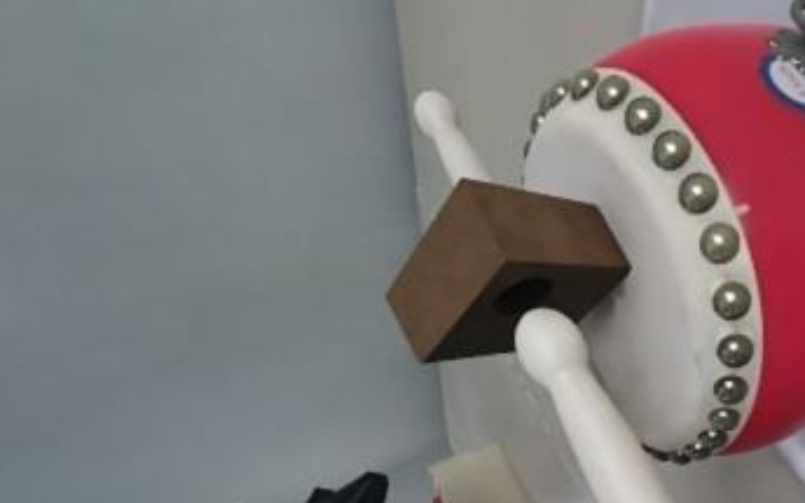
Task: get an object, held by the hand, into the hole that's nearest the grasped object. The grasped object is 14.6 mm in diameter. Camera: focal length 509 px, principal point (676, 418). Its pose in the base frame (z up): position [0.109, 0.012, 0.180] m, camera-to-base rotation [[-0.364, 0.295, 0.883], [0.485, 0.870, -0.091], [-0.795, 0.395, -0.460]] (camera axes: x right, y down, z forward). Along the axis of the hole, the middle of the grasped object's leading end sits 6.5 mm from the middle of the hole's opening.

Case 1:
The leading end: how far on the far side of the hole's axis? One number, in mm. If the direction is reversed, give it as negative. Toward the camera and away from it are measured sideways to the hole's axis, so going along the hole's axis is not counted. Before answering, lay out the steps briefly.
Leading end at (531, 312), hole at (523, 296)
Gap along the axis ≈ 6.5 mm
Pushed straight in, it lands at (518, 288)
Its miss has a component of 9.6 px closer to the camera
Scale that way ≈ 1.94 px/mm
Offset = 9.6 / 1.94 = 4.9 mm
Answer: -4.9

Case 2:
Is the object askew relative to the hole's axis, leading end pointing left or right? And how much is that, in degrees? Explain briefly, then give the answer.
Leading end at (531, 312)
30 mm back along its center line: (595, 427)
If it were straight, that would be at (594, 428)
The difference has a component of 1.3 px right
At about 4.61 px/mm, that's 1.3 / 4.61 = 0.3 mm
Its rear end leans asin(0.3 / 30) = 1° that way, so its leading end points left
Answer: left, 1 degree

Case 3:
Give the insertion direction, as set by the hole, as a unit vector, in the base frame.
[0.00, -1.00, 0.00]

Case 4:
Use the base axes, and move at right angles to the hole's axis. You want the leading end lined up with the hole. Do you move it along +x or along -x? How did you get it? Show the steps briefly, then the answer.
Move right ≈ 0.1 mm, along [-0.32, 0.00, -0.95]
Move farther from the camera ≈ 5.0 mm, along [0.95, 0.00, -0.32]
x: 0.1 × -0.32 + 5.0 × 0.95 = 4.7 mm
Answer: +x

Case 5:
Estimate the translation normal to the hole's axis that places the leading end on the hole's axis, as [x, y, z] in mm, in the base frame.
[4.7, 0.0, -1.7]

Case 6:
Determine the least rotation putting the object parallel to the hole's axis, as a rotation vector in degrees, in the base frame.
[0, 0, -1]
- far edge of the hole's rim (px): (529, 308)
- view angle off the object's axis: 66 degrees
